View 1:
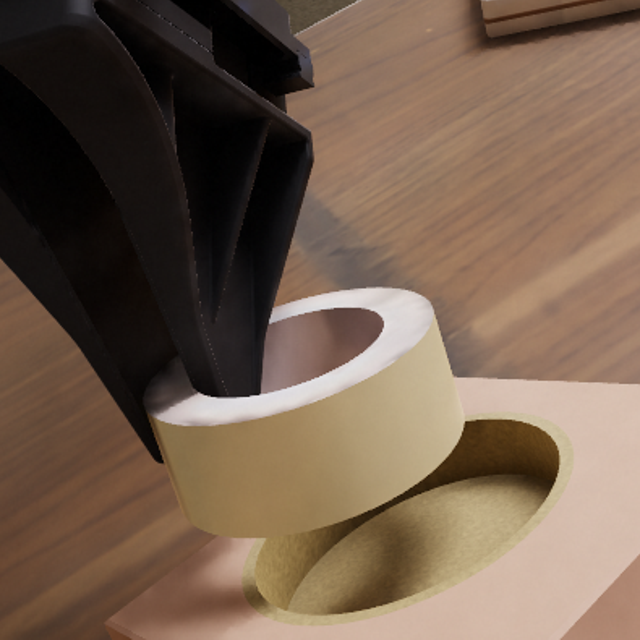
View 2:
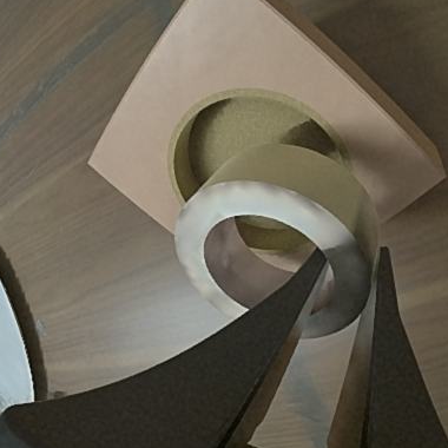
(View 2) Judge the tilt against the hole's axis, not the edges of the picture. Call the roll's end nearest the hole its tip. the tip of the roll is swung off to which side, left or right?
right
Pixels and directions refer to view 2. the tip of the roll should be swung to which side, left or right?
left
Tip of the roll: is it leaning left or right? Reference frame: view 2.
Right.
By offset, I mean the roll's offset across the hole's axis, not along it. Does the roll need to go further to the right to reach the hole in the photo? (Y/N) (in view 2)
N
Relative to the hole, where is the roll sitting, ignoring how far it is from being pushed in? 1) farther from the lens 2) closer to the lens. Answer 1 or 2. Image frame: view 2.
1
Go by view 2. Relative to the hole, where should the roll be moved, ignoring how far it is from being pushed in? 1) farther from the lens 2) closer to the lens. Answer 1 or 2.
2
